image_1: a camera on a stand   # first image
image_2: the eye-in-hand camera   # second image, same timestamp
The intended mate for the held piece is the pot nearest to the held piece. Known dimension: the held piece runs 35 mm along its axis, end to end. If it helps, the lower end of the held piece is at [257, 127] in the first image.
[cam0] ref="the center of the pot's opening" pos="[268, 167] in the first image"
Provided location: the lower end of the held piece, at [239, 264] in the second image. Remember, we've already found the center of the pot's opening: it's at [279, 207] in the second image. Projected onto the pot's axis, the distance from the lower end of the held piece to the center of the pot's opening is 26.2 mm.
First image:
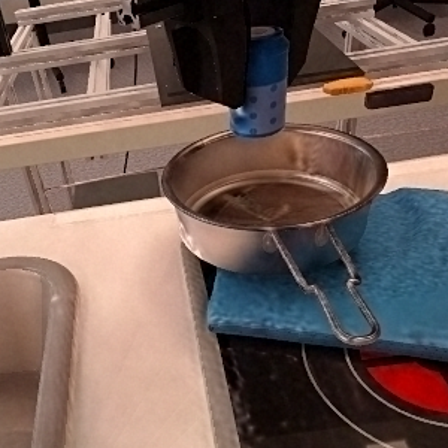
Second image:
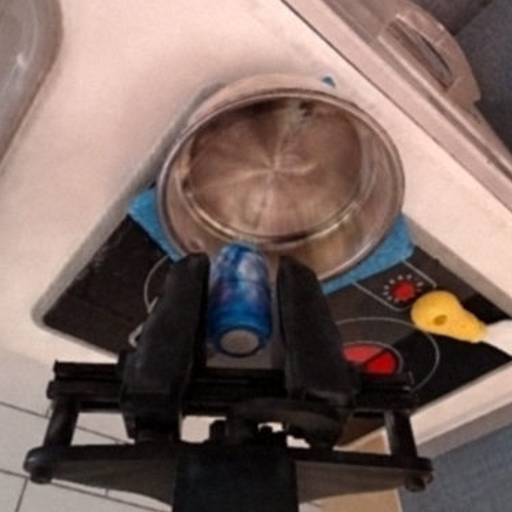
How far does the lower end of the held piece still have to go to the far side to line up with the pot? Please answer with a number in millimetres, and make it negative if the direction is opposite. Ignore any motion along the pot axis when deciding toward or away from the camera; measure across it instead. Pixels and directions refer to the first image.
16.2
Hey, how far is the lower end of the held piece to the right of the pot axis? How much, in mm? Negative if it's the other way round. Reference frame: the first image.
-5.0
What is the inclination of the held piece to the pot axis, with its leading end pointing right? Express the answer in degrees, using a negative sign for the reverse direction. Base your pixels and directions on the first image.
0
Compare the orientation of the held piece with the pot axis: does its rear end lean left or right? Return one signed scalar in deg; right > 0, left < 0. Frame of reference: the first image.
0
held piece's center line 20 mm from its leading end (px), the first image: [257, 74]
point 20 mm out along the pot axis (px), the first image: [269, 124]
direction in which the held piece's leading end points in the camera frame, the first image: [0.12, 0.75, 0.65]
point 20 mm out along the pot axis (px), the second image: [282, 241]
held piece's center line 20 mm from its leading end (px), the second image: [239, 306]
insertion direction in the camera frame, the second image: [-0.02, -0.68, 0.73]
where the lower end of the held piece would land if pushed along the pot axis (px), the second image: [239, 220]
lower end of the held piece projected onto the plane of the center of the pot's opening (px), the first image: [257, 186]
